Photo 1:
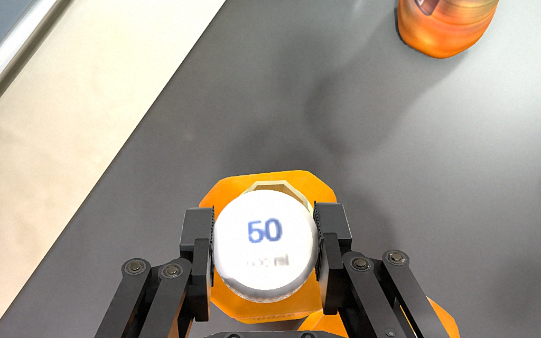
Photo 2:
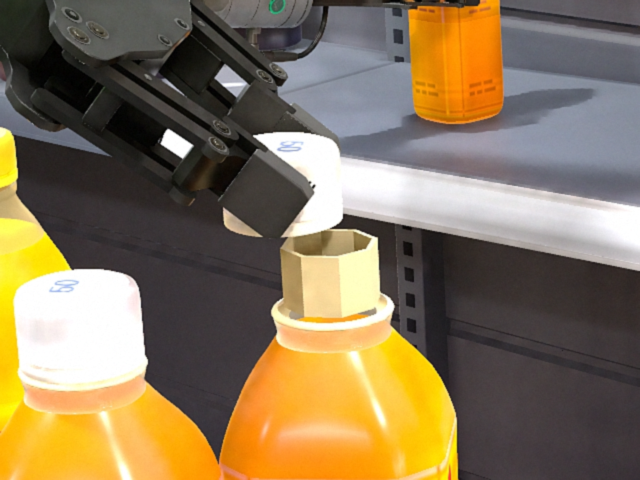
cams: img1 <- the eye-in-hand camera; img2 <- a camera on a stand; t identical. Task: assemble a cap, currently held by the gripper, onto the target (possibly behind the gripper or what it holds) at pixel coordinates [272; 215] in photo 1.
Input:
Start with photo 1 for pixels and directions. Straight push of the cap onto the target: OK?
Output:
No. Move the cap 3 mm right and 13 mm up in the image. Then guide it straight on.
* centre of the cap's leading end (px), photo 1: (264, 251)
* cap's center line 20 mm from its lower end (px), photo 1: (265, 241)
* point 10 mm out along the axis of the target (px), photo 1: (272, 209)
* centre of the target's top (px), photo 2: (329, 243)
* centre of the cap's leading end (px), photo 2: (283, 219)
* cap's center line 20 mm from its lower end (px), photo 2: (279, 148)
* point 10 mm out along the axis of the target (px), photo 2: (327, 207)
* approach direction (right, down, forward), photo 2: [0.05, 0.95, 0.30]
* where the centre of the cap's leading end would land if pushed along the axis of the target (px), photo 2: (284, 239)
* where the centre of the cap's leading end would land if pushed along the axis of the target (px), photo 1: (264, 254)
